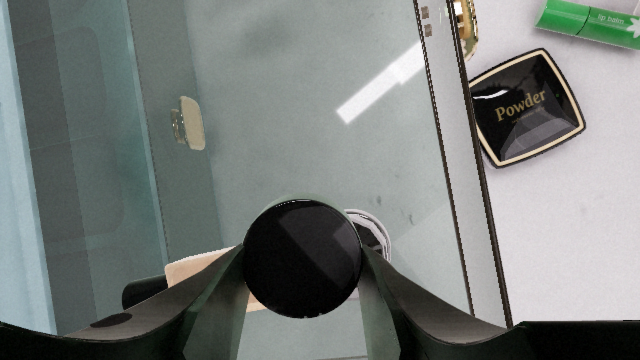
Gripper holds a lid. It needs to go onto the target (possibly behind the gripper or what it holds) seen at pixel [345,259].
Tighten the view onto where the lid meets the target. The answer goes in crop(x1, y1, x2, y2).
crop(250, 110, 500, 360)
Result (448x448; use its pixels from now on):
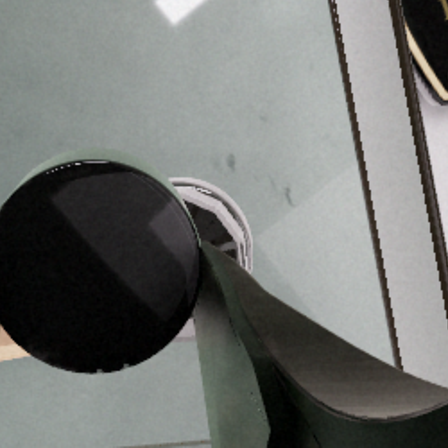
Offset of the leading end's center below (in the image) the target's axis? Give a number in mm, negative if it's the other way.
-9
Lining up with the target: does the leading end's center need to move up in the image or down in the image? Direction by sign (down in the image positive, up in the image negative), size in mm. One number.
9
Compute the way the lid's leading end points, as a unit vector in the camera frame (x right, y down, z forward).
[-0.01, -0.10, 1.00]
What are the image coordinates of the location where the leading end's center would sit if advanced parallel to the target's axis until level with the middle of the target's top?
[114, 230]
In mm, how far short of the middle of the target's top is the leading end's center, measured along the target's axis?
Unclear when looking along the axis: roughly 12 to 31 mm. A look from the side would settle it.
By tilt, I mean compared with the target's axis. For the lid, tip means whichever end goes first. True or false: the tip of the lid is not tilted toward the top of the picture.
False
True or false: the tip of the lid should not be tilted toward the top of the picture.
True
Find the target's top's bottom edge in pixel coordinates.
[170, 344]
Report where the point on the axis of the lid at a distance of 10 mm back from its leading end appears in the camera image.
[94, 257]
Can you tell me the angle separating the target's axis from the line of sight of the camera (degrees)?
14
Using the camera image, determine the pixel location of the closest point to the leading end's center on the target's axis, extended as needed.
[159, 287]
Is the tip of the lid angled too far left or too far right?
Too far left
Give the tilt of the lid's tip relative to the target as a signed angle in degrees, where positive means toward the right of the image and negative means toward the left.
-11°
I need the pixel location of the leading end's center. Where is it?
[95, 244]
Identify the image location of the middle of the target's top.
[170, 268]
